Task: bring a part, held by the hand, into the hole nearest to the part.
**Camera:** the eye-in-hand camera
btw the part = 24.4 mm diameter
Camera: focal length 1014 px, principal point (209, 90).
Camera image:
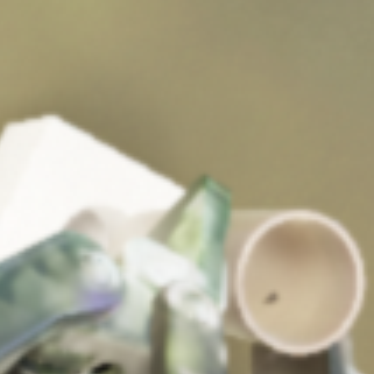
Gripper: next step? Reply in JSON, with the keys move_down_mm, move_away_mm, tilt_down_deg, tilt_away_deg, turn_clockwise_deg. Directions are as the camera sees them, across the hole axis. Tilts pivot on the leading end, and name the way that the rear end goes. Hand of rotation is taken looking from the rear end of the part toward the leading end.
{"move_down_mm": 0.3, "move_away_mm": -2.9, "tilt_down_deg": 0, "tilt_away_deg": 7, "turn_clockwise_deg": 0}

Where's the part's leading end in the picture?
(152, 258)

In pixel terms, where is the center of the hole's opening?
(100, 251)

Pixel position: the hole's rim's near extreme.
(56, 244)

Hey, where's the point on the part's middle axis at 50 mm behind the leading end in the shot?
(222, 269)

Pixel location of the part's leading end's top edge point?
(160, 210)

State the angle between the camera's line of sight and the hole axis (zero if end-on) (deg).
21°

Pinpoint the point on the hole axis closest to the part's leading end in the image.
(142, 257)

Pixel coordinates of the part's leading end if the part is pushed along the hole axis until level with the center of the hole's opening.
(109, 251)

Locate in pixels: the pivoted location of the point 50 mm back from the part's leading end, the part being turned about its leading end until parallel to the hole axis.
(246, 272)
